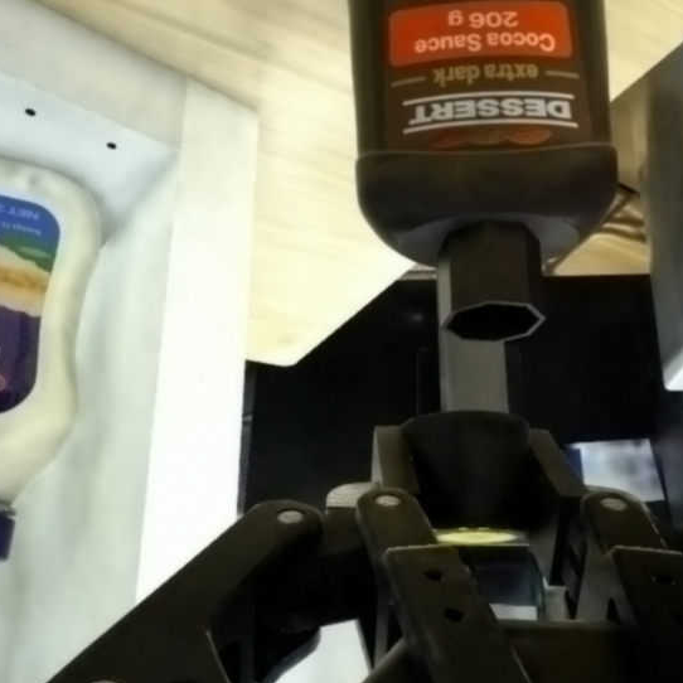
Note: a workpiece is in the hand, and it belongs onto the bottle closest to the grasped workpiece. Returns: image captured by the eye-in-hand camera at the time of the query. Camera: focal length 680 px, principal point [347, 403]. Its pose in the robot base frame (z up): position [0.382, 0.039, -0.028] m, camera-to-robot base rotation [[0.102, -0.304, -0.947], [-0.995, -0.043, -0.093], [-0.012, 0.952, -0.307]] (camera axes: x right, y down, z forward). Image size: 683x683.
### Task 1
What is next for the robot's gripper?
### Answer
Shift the workpiece 8.5 mm to the right and 1.4 mm toward the viewer. Then slide it straight on.
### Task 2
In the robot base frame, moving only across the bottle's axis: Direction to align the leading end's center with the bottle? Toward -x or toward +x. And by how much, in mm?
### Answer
+x, 3.9 mm
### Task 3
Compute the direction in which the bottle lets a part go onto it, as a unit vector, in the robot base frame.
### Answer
[0.00, 0.00, -1.00]
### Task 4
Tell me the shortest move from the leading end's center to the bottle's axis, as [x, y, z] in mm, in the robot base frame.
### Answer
[3.9, -7.7, 0.0]
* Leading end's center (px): [463, 429]
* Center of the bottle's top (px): [492, 323]
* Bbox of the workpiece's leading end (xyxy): [398, 409, 529, 445]
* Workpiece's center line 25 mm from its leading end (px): [467, 531]
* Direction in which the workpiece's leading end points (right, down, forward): [0.01, -0.95, 0.31]
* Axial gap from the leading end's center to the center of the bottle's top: 27.3 mm
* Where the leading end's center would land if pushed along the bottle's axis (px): [458, 328]
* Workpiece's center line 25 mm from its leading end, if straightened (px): [467, 531]
